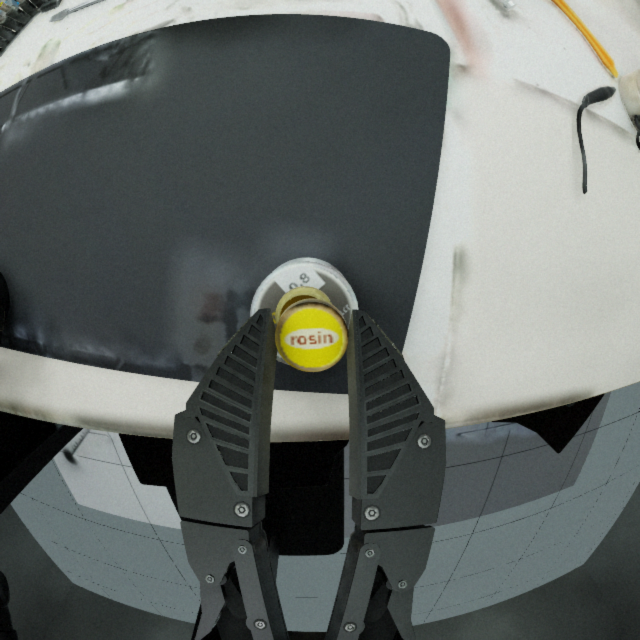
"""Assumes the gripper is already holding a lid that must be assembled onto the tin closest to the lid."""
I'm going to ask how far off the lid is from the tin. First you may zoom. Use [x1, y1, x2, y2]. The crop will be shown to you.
[260, 270, 390, 400]
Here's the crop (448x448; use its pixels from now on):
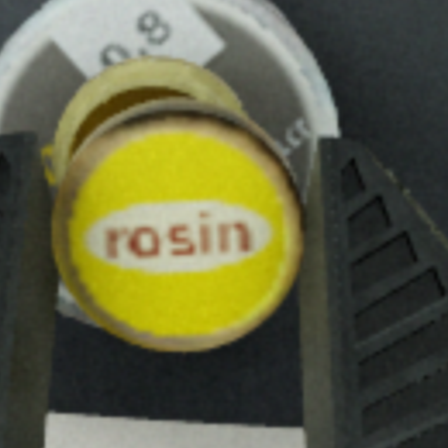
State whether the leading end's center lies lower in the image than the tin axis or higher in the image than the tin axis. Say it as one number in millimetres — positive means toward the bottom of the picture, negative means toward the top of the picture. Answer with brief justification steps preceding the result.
Leading end at (179, 217), tin at (152, 172)
Gap along the axis ≈ 19.9 mm
Pushed straight on, it lands at (181, 176)
Its miss has a component of 4.4 px toward the bottom of the picture
Scale that way ≈ 6.88 px/mm
Offset = 4.4 / 6.88 = 0.6 mm
Final answer: 0.6
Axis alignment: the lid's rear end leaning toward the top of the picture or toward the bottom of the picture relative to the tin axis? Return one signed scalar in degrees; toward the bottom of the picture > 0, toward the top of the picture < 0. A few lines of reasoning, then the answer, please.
Leading end at (179, 217)
10 mm back along its center line: (177, 244)
If it were straight, that would be at (178, 243)
The difference has a component of 0.9 px toward the bottom of the picture
At about 8.32 px/mm, that's 0.9 / 8.32 = 0.1 mm
Its rear end leans asin(0.1 / 10) = 1° that way, so its leading end points toward the top of the picture
Final answer: 1
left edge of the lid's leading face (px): (58, 217)
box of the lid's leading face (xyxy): [58, 98, 301, 329]
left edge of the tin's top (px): (57, 172)
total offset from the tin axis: 4.1 mm
